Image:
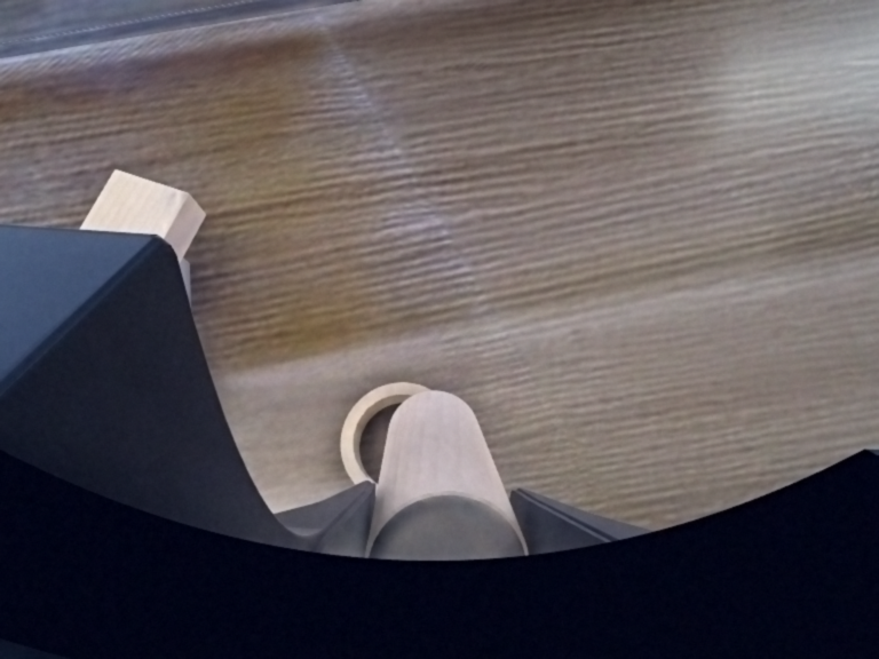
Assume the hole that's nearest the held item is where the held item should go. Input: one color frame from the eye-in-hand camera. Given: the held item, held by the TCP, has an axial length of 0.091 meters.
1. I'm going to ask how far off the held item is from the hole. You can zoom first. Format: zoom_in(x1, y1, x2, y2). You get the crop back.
zoom_in(200, 160, 650, 610)
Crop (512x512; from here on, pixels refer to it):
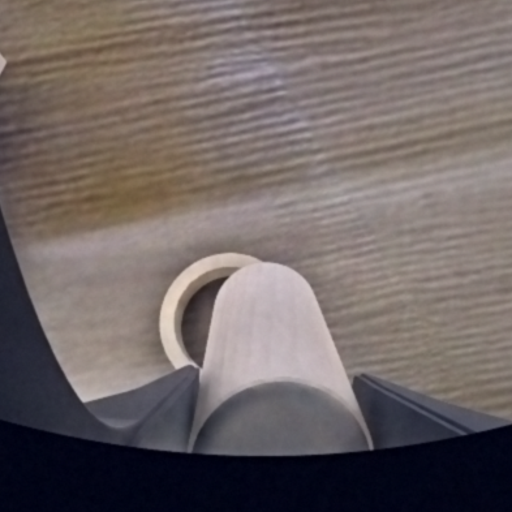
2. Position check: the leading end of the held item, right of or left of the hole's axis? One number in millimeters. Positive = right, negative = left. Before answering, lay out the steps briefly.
Bottom at [265, 313], hole at [228, 319]
Gap along the axis ≈ 8.5 mm
Pushed straight in, it lands at [266, 317]
Its miss has a component of 38.2 px right
Scale that way ≈ 3.31 px/mm
Offset = 38.2 / 3.31 = 11.5 mm
So: 11.5
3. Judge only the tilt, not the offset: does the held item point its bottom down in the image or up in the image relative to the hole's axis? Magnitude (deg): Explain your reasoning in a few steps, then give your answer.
Bottom at [265, 313]
50 mm back along its center line: [271, 376]
If it were straight, that would be at [260, 282]
The difference has a component of 91.8 px down in the image
At about 4.61 px/mm, that's 91.8 / 4.61 = 19.9 mm
Its top leans asin(19.9 / 50) = 23° that way, so its bottom points up in the image
So: Up, 23°
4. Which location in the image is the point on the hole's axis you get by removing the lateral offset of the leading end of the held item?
[226, 316]
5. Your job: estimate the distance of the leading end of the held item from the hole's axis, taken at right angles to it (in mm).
11.6 mm
